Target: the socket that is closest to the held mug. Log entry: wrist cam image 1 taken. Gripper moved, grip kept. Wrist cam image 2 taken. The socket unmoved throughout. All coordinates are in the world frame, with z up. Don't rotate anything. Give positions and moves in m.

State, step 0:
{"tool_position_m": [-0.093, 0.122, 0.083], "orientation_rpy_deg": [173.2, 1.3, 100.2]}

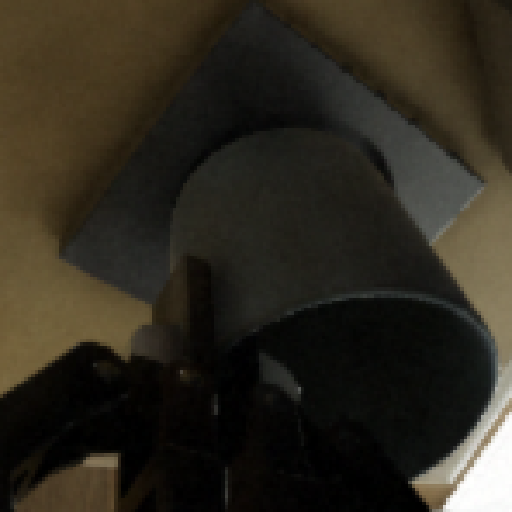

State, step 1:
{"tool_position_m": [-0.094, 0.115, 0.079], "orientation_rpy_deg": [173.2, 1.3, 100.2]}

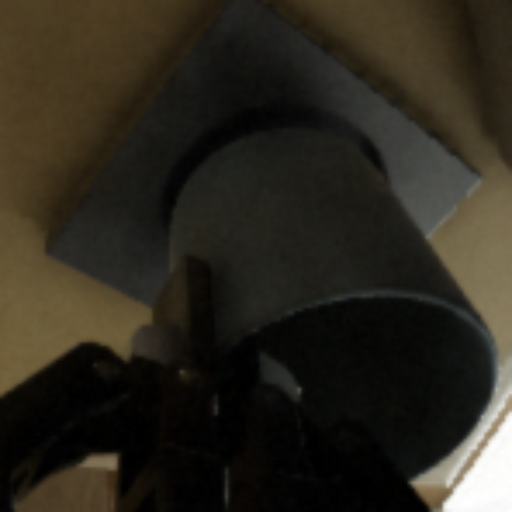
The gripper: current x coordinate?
-0.094
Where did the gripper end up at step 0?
[-0.093, 0.122, 0.083]
